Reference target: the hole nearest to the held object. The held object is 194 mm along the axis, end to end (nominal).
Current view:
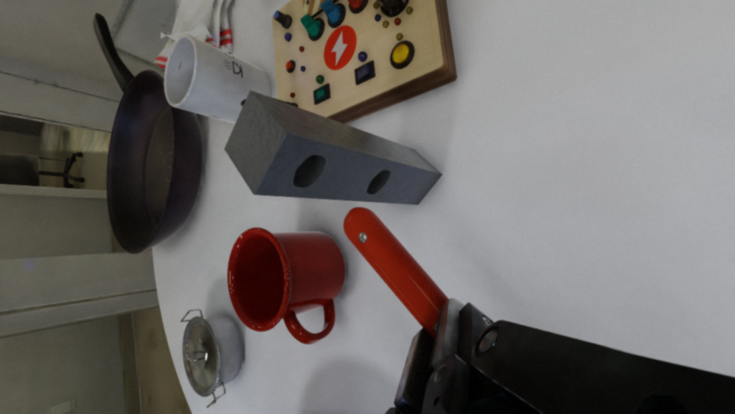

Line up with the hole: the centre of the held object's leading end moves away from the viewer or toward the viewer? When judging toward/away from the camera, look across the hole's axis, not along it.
toward
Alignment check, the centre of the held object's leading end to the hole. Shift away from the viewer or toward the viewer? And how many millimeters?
12.4 mm toward
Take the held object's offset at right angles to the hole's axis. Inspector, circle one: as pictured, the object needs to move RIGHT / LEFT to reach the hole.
Left
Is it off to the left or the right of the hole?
right
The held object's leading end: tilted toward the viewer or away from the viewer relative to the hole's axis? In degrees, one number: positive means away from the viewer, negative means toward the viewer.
1
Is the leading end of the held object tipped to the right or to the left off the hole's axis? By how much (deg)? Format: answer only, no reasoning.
1° left
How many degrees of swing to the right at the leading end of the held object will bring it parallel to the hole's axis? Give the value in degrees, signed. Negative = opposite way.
1
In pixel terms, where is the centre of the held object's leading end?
(350, 212)
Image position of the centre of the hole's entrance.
(309, 171)
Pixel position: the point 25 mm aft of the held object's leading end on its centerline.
(380, 248)
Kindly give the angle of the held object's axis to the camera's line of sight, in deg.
61
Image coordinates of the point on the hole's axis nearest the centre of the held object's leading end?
(337, 206)
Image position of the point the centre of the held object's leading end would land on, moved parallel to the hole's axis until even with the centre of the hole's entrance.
(322, 180)
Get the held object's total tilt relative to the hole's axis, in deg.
1
